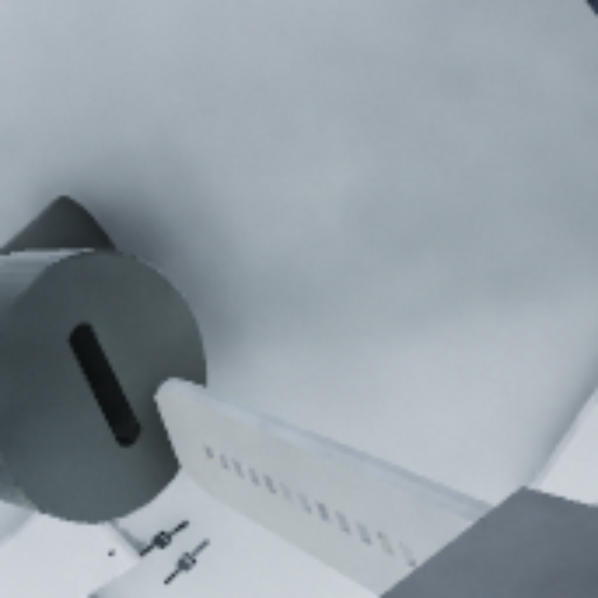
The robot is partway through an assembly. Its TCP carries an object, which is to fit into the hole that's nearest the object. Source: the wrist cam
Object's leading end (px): (170, 424)
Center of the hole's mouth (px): (105, 385)
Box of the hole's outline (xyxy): [64, 318, 144, 452]
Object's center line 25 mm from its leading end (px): (244, 462)
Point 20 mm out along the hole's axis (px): (183, 396)
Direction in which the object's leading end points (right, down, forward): [-0.38, -0.05, 0.92]
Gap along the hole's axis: 1 mm
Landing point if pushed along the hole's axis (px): (167, 423)
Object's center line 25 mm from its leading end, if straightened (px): (274, 441)
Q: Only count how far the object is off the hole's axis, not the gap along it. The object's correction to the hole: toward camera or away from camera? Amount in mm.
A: Toward camera, 14 mm.
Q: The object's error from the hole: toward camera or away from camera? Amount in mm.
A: Away from camera, 14 mm.
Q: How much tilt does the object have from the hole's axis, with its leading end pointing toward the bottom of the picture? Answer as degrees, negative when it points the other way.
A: -8
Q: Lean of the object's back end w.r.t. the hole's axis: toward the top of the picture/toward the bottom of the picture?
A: Down
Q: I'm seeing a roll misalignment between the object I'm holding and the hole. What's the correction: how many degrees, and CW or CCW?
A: 5° CCW
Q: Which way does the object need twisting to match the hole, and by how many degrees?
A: Counterclockwise, 5°
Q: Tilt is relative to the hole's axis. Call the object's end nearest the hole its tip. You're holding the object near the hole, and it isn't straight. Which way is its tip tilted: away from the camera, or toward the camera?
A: away
